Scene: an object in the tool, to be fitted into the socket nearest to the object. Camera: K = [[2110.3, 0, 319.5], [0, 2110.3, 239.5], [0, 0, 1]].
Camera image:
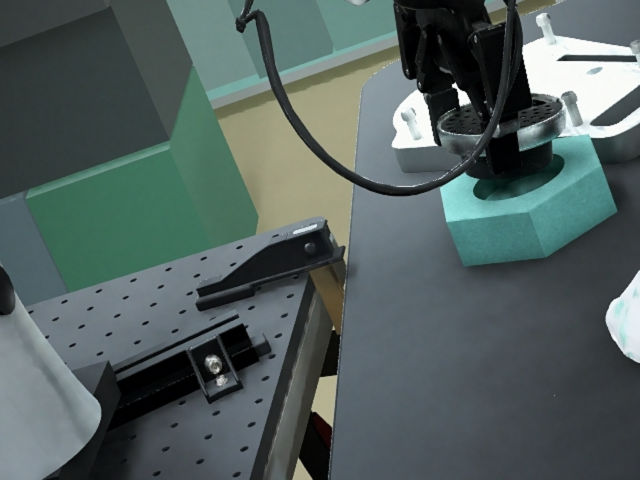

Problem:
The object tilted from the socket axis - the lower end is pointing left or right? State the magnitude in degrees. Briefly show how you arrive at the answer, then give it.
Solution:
Lower end at [508, 164]
10 mm back along its center line: [506, 150]
If it were straight, that would be at [503, 151]
The difference has a component of 2.7 px right
At about 1.46 px/mm, that's 2.7 / 1.46 = 1.8 mm
Its tail end leans asin(1.8 / 10) = 10° that way, so its lower end points left
Answer: 10 degrees left
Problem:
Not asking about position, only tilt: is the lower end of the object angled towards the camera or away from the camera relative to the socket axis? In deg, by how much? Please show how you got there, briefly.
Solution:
If it were straight, the object would be seen about 69° from end-on
It's seen about 73° from end-on
Its tail end leans 73 - 69 = 4° away from the camera, so its lower end points towards the camera
Answer: 4 degrees towards
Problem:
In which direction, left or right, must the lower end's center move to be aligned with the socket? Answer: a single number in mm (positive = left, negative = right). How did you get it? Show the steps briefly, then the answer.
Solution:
Lower end at [508, 164], socket at [518, 176]
Gap along the axis ≈ 8.4 mm
Pushed straight in, it lands at [512, 174]
Its miss has a component of 4.9 px left
Scale that way ≈ 1.46 px/mm
Offset = 4.9 / 1.46 = 3.4 mm
Answer: -3.4
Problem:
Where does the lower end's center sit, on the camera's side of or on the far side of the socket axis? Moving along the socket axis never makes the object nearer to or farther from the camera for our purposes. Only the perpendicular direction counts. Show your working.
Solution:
Lower end at [508, 164], socket at [518, 176]
Gap along the axis ≈ 8.4 mm
Pushed straight in, it lands at [512, 174]
Its miss has a component of 3.6 px away from the camera
Scale that way ≈ 0.54 px/mm
Offset = 3.6 / 0.54 = 6.7 mm
Answer: far side
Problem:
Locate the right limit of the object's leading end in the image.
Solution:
[553, 156]
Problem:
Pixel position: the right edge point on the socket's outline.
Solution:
[564, 159]
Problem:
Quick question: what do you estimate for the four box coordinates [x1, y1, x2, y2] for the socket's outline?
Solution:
[473, 153, 564, 200]
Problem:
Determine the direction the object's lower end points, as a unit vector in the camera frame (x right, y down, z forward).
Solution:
[0.18, 0.93, 0.32]
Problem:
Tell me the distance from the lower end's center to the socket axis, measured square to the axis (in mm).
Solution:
7.5
